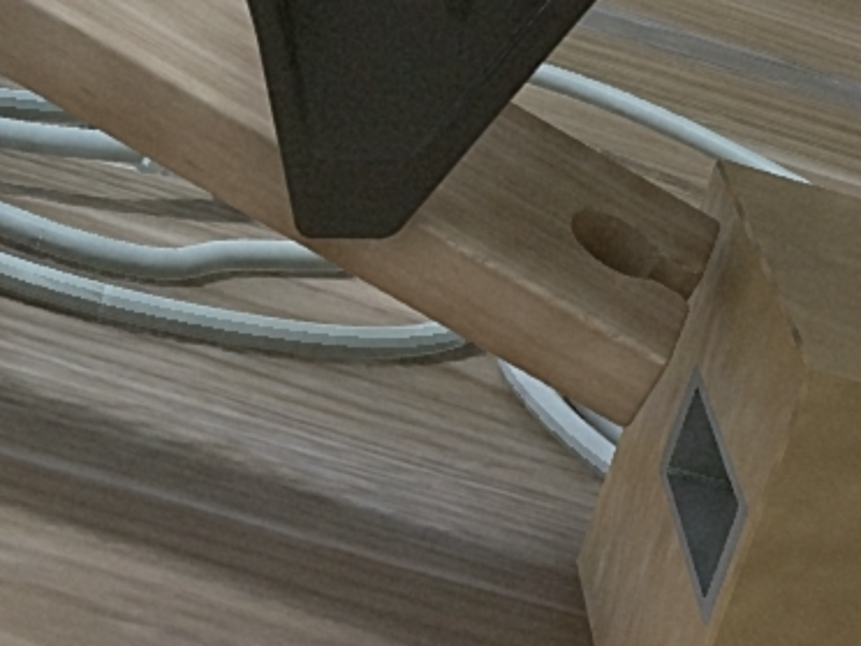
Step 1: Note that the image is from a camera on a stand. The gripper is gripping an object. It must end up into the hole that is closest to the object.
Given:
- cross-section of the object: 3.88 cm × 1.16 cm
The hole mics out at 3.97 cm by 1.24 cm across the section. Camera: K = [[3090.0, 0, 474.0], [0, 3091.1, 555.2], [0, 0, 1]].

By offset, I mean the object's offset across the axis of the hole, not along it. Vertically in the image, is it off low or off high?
High

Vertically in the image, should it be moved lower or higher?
Lower

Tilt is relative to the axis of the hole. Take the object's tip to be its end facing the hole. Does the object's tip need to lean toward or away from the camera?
It needs to lean away from the camera.

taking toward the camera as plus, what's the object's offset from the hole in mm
-11.1 mm

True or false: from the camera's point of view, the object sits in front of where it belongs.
False

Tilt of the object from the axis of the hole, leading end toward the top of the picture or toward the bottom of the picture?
down

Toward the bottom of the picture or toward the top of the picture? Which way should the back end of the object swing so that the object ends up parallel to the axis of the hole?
down

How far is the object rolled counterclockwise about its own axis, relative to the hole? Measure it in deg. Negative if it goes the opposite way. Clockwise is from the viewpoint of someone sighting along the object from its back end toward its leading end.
-14.2

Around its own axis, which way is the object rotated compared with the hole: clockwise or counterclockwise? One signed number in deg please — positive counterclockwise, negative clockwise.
-14.2
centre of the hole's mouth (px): (700, 488)
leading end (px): (677, 324)
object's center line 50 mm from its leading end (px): (326, 123)
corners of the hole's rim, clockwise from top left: (697, 384), (739, 506), (704, 601), (665, 471)
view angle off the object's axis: 85.1°
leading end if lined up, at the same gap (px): (655, 476)
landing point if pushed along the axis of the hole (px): (721, 336)
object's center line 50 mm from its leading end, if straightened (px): (289, 216)
